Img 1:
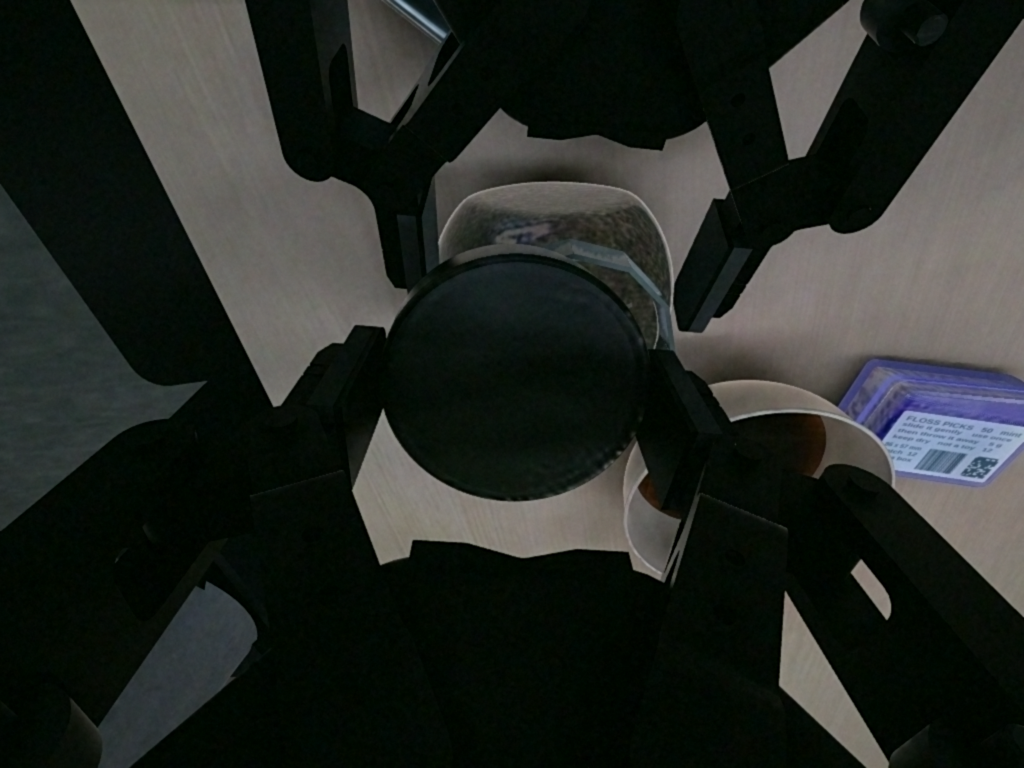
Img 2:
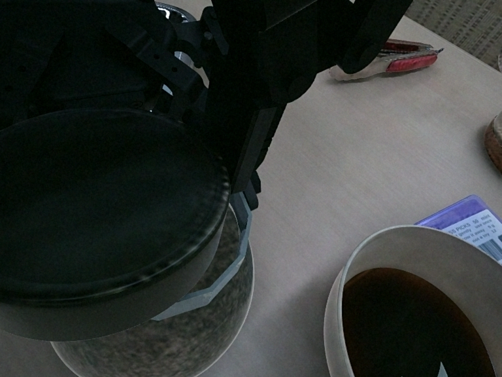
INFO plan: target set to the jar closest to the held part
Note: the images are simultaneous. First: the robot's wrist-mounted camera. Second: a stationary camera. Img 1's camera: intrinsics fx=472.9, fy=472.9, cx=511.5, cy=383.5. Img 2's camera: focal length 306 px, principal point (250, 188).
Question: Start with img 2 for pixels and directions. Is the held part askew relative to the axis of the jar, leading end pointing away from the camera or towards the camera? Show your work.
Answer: Leading end at (105, 219)
10 mm back along its center line: (99, 195)
If it were straight, that would be at (99, 200)
The difference has a component of 4.9 px away from the camera
At about 3.09 px/mm, that's 4.9 / 3.09 = 1.6 mm
Its rear end leans asin(1.6 / 10) = 9° that way, so its leading end points towards the camera
=> Towards
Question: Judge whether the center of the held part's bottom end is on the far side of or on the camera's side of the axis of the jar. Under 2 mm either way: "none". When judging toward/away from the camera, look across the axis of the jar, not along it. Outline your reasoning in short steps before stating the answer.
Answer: Img 2: leading end at (105, 219), jar at (163, 212)
Img 1: leading end at (509, 367), jar at (570, 357)
Let g be the gap along the axis, d the offset away from img 2's camera, and s the offset to the right in img 2
s ≈ -17.0 mm
In img 2 it looks -1.5 mm out along the axis: 0.52 g + 0.85 d + 0.13 s = -1.5
In img 1 it looks 0.2 mm out along the axis: 0.51 g - 0.76 d + 0.4 s = 0.2
Solving: g = 7.8 mm, d = -4.0 mm
=> Camera's side
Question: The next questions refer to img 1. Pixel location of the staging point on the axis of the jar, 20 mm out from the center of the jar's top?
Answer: (576, 396)
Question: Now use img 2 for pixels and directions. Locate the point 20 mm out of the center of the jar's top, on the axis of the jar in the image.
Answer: (163, 176)
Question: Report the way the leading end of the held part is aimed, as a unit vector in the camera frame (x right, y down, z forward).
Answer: [-0.16, 0.70, 0.70]
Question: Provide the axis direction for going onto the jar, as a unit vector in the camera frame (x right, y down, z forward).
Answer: [-0.22, 0.58, 0.78]
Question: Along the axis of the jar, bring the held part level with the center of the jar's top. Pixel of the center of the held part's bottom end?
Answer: (109, 231)
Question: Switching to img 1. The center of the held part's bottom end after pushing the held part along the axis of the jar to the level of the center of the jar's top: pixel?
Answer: (510, 353)
